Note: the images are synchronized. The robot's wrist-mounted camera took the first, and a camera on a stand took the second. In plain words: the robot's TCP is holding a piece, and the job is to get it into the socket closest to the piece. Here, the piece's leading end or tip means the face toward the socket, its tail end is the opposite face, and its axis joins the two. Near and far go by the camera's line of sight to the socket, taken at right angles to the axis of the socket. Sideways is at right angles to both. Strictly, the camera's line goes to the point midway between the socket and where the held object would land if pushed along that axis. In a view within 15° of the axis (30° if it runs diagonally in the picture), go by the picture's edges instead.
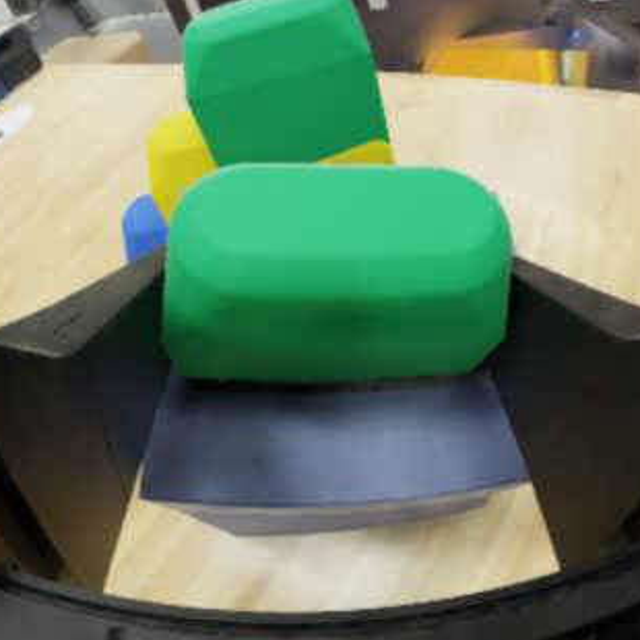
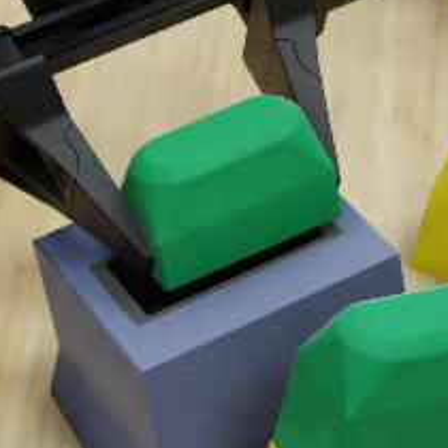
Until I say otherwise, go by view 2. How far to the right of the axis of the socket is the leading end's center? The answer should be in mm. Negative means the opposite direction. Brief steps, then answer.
Leading end at (233,229), socket at (214,249)
Gap along the axis ≈ 3.6 mm
Pushed straight in, it lands at (235,238)
Its miss has a component of 22.6 px right
Scale that way ≈ 3.09 px/mm
Offset = 22.6 / 3.09 = 7.3 mm
Answer: 7.3
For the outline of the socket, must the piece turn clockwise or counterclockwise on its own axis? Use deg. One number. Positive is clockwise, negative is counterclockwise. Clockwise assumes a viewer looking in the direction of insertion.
-1
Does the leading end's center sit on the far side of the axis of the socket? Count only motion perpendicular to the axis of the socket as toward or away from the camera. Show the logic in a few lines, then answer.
View 2: leading end at (233,229), socket at (214,249)
View 1: leading end at (327,314), socket at (360,316)
Let g be the gap along the axis, d the offset away from view 2's camera, and s the offset to the right in view 2
s ≈ 7.3 mm
In view 2 it looks 5.1 mm out along the axis: 0.79 g + 0.62 d = 5.1
In view 1 it looks -2.1 mm out along the axis: 0.46 g - 0.89 d - 0.05 s = -2.1
Solving: g = 3.5 mm, d = 3.8 mm
Answer: Yes
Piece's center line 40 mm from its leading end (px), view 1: (351,209)
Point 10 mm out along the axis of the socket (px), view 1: (367,296)
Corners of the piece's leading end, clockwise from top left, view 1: (192,252), (450,252), (473,371), (177,376)
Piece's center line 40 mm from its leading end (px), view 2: (213,129)
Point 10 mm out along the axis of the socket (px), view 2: (209,225)
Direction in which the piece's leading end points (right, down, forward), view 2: [0.18, 0.80, 0.58]
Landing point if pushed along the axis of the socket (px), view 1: (325,320)
